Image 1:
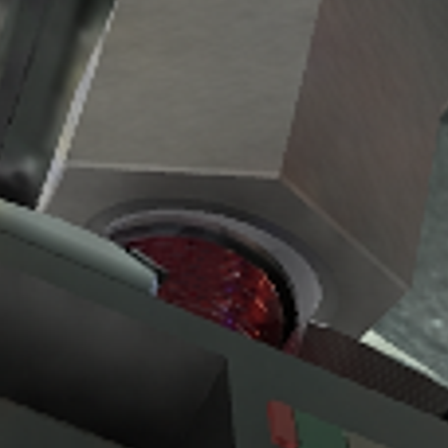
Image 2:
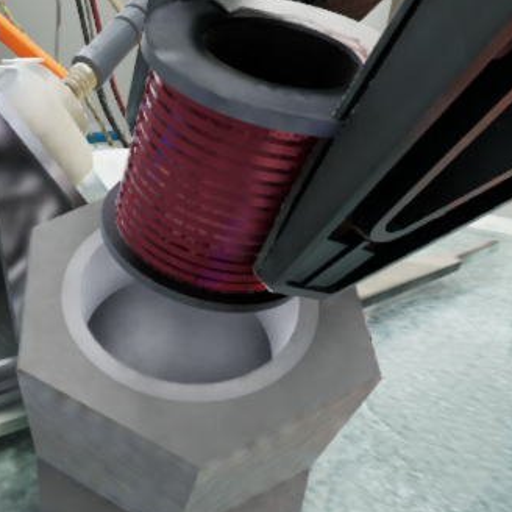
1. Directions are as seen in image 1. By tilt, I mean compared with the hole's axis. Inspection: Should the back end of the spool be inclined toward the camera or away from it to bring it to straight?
The back end should be inclined 13° away from the camera.
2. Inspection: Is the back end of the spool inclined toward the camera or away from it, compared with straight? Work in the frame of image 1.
The back end is inclined 13° toward the camera.
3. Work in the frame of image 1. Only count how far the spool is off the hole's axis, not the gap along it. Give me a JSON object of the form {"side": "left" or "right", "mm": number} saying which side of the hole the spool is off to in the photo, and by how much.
{"side": "left", "mm": 2.1}
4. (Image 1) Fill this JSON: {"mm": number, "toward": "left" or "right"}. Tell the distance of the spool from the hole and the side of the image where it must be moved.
{"mm": 2.1, "toward": "right"}
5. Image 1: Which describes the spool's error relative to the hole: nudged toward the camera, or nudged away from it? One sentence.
It's nudged toward the camera.
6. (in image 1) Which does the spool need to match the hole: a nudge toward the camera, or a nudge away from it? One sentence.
It needs a nudge away from the camera.
